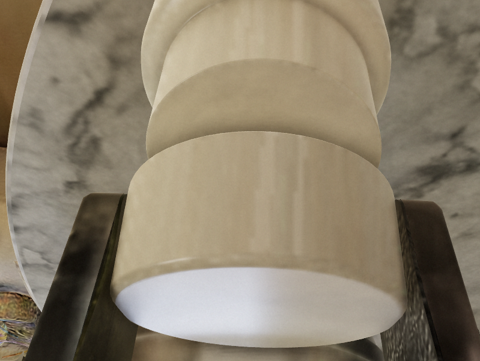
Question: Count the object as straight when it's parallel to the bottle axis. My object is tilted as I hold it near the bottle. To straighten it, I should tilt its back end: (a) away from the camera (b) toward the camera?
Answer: b
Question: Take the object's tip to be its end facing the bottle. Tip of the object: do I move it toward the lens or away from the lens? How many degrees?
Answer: Away from the lens, 10°
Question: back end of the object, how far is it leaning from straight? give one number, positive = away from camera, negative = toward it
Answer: +10°
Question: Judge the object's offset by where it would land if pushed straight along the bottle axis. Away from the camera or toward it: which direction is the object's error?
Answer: Away from the camera.
